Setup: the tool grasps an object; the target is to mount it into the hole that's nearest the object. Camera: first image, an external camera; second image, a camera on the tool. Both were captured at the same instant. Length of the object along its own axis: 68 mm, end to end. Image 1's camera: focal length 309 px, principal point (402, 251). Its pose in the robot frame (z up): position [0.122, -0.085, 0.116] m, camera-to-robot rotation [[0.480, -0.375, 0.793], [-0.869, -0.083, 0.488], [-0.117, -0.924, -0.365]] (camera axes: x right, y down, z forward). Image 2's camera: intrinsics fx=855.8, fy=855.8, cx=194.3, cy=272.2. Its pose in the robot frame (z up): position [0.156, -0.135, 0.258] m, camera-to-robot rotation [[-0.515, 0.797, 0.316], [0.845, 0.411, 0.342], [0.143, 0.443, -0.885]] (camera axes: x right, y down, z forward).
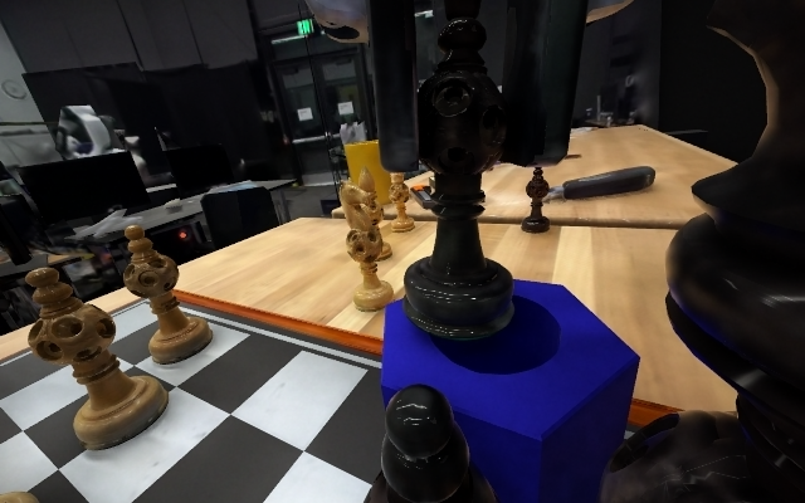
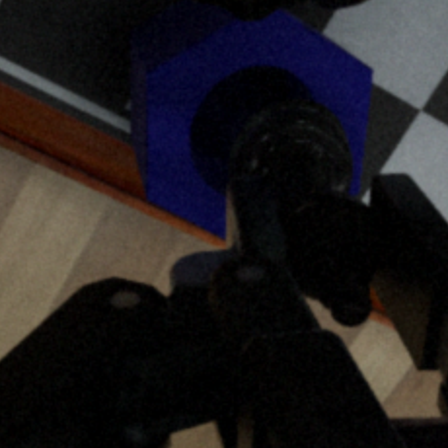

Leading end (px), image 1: (454, 306)
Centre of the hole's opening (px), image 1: (488, 324)
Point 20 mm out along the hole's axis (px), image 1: (486, 250)
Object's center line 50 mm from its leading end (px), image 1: (461, 92)
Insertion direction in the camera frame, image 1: [0.12, 0.92, 0.37]
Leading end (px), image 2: (291, 160)
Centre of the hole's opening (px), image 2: (258, 136)
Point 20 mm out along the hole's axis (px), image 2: (278, 164)
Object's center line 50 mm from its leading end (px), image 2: (331, 260)
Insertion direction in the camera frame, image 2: [-0.14, -0.44, 0.88]
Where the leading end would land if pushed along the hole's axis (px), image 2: (288, 156)
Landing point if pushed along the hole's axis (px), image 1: (454, 316)

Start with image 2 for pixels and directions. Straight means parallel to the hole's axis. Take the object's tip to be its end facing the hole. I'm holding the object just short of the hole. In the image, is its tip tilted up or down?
Up

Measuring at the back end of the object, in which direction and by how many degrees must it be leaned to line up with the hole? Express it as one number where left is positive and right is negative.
-5.5°

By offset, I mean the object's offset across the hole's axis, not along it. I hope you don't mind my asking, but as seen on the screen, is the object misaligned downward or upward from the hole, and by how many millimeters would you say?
Downward, 5 mm

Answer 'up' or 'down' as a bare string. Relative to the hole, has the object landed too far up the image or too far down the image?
down
